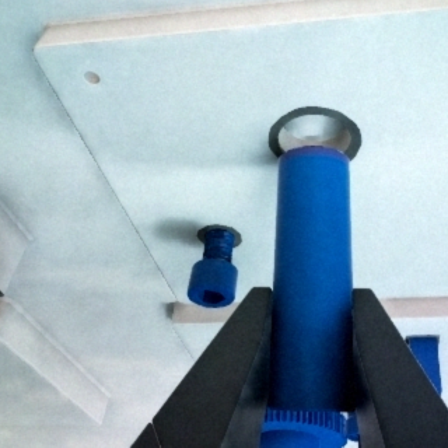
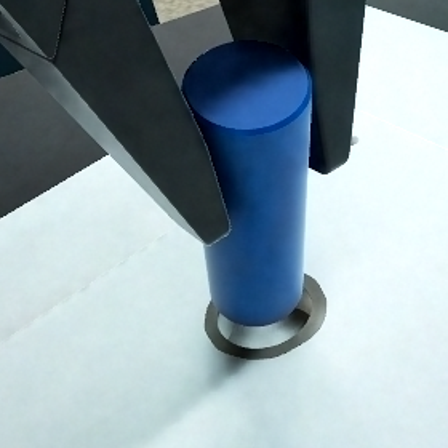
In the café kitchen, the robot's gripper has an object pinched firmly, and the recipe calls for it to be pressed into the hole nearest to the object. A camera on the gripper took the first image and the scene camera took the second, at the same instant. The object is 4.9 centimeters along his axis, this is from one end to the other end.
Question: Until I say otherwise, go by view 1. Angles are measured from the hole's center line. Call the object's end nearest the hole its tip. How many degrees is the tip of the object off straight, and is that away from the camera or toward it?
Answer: 18°, toward the camera
